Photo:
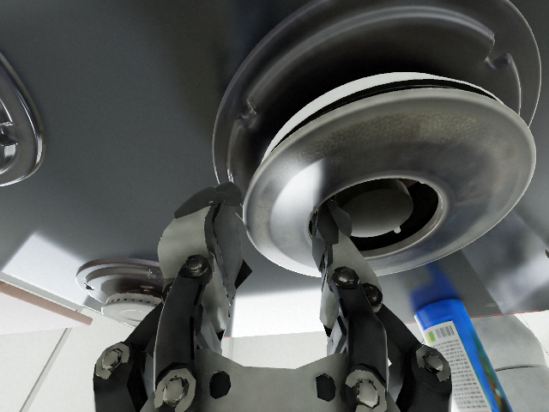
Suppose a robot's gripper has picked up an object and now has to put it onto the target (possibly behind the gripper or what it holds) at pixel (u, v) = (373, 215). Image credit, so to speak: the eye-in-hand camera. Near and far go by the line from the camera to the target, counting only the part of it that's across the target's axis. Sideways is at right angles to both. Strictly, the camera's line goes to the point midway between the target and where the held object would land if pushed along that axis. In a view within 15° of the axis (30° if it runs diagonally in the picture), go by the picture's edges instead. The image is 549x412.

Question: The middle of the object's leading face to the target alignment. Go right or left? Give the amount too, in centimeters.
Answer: Right, 0.3 cm
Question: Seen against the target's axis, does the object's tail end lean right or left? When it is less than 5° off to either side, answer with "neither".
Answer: neither
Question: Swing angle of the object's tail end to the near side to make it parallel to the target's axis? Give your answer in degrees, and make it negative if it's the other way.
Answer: 1
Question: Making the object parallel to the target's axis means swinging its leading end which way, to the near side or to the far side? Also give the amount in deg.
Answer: Far side, 1°
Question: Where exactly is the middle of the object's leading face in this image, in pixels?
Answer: (369, 219)
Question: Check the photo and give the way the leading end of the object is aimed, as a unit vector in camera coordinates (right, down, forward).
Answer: [0.00, -0.74, 0.67]
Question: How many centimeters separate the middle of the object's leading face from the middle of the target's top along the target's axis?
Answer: 0.2 cm
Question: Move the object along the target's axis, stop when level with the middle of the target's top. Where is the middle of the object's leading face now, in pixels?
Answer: (368, 215)
